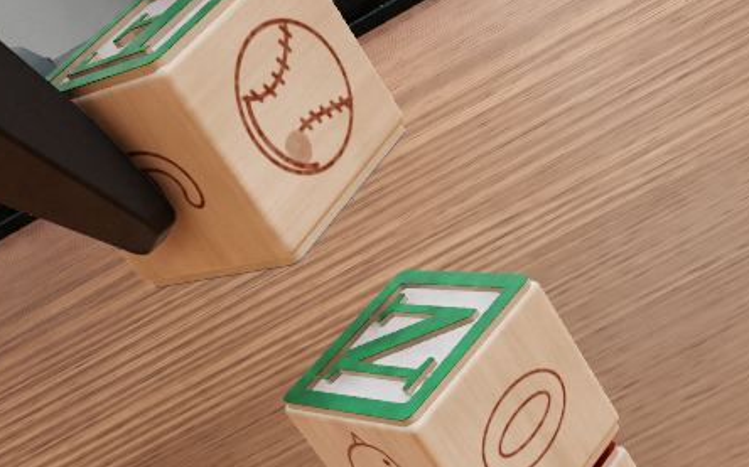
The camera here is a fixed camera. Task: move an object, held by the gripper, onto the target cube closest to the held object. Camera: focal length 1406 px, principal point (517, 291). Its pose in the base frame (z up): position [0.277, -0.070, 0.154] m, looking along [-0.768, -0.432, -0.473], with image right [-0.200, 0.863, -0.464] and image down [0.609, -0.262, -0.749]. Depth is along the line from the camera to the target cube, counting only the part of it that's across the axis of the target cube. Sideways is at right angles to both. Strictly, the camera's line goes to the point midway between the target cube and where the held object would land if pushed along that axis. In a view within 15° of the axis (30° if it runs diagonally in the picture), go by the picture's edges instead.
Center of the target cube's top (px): (403, 338)
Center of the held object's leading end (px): (280, 208)
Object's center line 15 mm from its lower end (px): (216, 117)
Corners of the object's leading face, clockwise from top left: (265, 161), (411, 126), (298, 265), (149, 290)
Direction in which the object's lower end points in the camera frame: [0.47, 0.75, 0.46]
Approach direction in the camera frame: [0.46, 0.75, 0.47]
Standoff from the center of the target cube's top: 25 mm
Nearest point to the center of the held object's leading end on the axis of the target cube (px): (308, 200)
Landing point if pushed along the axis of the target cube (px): (375, 344)

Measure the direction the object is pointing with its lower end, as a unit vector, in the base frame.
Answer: [0.01, 0.00, -1.00]

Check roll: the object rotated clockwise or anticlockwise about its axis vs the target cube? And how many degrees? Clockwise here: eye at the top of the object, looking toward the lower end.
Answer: 11 degrees anticlockwise

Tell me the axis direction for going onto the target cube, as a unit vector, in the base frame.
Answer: [0.00, 0.00, -1.00]

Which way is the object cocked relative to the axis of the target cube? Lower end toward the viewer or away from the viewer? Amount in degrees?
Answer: 1 degree toward

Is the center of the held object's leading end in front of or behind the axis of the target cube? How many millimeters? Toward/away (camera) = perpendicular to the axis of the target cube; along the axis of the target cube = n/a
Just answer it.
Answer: 3 mm behind

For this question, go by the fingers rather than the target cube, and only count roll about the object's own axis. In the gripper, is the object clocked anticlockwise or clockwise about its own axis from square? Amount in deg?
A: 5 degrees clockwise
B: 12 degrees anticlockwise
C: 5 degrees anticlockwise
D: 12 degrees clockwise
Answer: B

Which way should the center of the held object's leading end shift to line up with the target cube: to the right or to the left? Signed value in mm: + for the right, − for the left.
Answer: 4

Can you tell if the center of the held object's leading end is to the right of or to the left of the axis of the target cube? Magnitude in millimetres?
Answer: 4 mm left

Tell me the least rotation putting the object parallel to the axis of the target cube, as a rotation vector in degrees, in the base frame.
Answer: [0, 1, 0]
